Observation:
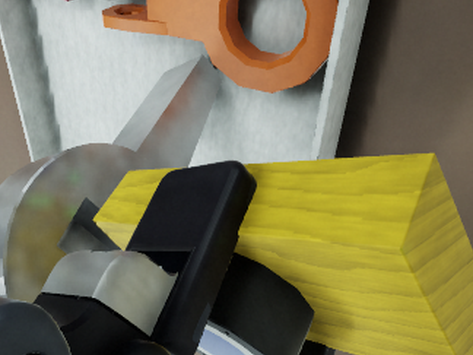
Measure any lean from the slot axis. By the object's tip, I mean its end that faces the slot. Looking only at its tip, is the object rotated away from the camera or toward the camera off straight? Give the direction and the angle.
Away from the camera, 2.4°
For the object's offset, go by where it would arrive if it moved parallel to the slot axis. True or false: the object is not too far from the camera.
True
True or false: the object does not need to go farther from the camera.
False
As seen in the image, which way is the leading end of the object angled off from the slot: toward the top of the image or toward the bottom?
top
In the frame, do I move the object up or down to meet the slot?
down
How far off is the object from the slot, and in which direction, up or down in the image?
4.5 mm up
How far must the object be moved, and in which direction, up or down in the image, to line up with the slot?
4.5 mm down
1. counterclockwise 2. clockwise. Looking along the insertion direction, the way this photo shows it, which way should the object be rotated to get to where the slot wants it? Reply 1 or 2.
1
